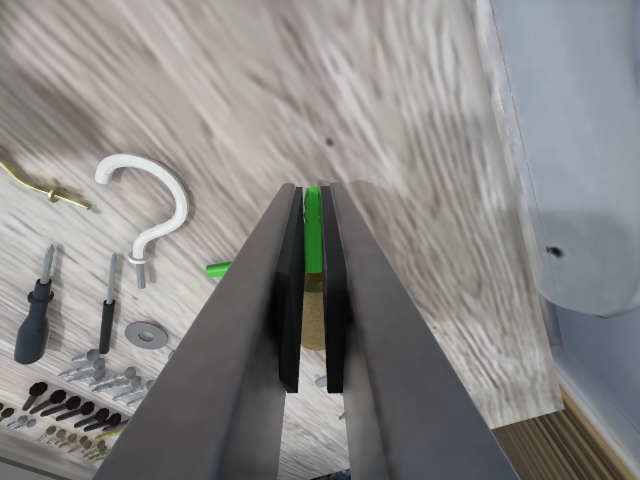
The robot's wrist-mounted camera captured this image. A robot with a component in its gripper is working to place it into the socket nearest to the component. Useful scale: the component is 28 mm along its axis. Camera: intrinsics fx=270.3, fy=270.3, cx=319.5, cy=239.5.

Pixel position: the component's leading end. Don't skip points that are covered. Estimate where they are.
[314, 270]

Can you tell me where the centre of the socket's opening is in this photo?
[315, 276]

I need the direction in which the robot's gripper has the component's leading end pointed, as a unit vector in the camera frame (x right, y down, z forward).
[0.02, 0.99, 0.16]

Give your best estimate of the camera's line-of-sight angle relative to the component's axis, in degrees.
74

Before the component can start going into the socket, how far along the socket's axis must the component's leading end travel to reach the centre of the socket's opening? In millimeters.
6.0 mm

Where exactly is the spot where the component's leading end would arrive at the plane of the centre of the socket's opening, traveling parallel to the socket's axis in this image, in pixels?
[315, 283]

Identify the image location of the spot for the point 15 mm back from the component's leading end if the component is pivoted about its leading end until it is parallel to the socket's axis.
[313, 232]

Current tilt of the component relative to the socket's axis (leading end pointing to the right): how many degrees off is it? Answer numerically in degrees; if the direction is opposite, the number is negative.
-1

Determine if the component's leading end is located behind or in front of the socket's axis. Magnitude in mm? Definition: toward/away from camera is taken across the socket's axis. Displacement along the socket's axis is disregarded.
4.2 mm in front

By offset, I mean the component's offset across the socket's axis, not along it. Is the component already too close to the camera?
Yes

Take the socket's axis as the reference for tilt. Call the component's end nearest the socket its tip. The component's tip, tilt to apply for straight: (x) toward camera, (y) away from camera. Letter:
y

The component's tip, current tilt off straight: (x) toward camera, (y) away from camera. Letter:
x
